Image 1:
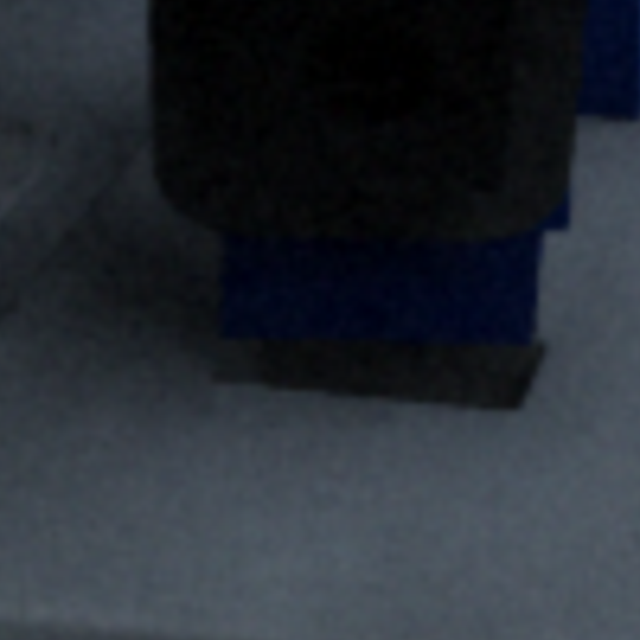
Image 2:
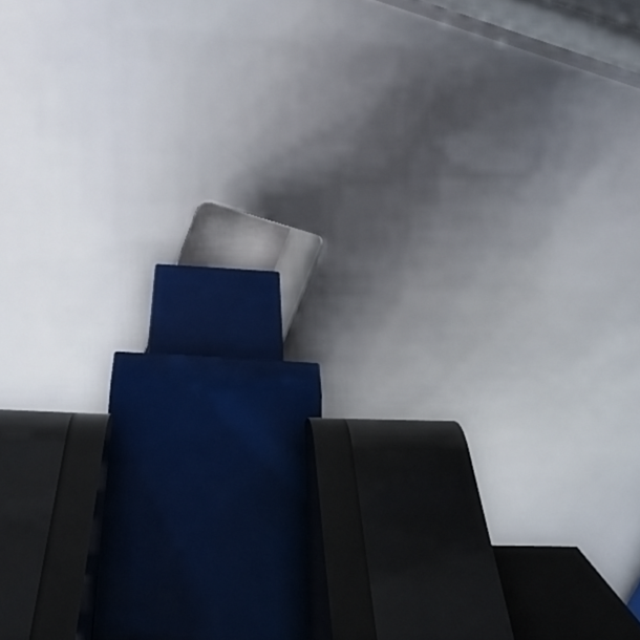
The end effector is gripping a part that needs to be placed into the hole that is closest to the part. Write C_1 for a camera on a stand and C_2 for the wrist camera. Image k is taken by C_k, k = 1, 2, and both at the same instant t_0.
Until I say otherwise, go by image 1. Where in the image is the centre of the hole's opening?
(381, 360)
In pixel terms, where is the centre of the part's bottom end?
(383, 310)
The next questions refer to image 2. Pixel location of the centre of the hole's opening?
(207, 359)
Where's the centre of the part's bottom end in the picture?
(205, 401)
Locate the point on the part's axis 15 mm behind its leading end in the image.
(199, 607)
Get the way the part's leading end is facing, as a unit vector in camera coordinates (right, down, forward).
[-0.04, -0.49, 0.87]
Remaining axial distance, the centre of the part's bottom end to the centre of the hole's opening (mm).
3.9 mm
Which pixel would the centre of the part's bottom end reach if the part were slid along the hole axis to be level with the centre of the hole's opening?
(207, 363)
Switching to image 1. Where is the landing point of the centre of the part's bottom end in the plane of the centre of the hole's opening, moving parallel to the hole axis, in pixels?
(386, 360)
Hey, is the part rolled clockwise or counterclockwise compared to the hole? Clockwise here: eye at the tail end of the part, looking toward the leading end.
Counterclockwise
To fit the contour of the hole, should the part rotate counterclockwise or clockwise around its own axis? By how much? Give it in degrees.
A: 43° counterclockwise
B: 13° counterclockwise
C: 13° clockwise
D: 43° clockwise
C
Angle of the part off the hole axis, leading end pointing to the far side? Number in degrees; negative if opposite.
0
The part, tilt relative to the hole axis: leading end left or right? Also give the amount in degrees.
Left, 5°
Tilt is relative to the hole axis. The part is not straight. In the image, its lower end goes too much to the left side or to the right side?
left
